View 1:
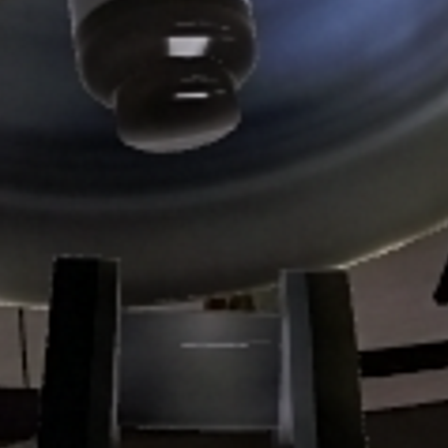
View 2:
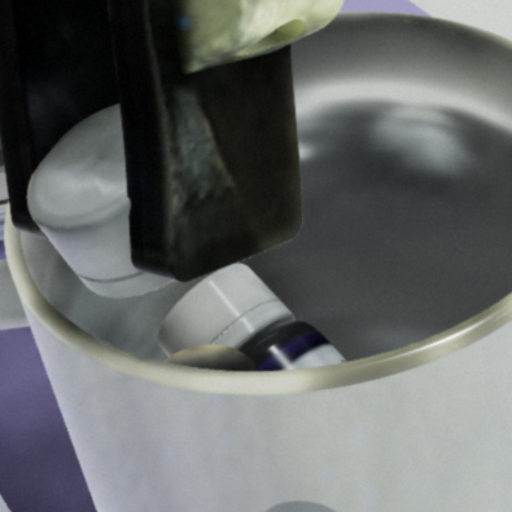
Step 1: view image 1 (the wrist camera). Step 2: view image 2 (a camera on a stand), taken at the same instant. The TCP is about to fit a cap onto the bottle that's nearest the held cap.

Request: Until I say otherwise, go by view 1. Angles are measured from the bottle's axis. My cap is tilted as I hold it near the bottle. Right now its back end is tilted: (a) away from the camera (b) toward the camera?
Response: a
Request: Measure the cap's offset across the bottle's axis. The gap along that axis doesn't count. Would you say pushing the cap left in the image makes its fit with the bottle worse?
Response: Yes
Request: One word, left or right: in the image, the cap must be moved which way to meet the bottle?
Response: right
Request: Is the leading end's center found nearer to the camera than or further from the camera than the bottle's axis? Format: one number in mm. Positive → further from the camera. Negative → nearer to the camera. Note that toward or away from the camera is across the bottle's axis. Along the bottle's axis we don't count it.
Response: -0.5
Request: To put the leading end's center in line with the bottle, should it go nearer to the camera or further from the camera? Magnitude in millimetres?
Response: 0.5 mm further
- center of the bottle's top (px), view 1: (179, 123)
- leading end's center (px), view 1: (201, 316)
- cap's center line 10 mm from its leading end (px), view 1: (199, 398)
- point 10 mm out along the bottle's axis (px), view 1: (191, 193)
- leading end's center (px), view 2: (154, 232)
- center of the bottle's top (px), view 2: (200, 386)
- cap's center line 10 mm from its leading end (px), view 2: (113, 178)
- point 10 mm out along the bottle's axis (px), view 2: (186, 333)
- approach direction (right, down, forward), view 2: [0.16, 0.81, 0.57]
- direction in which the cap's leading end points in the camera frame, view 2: [0.44, 0.68, 0.58]
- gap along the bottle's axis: 26.4 mm
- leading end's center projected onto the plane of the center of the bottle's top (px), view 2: (193, 380)
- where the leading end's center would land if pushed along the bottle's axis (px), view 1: (167, 124)
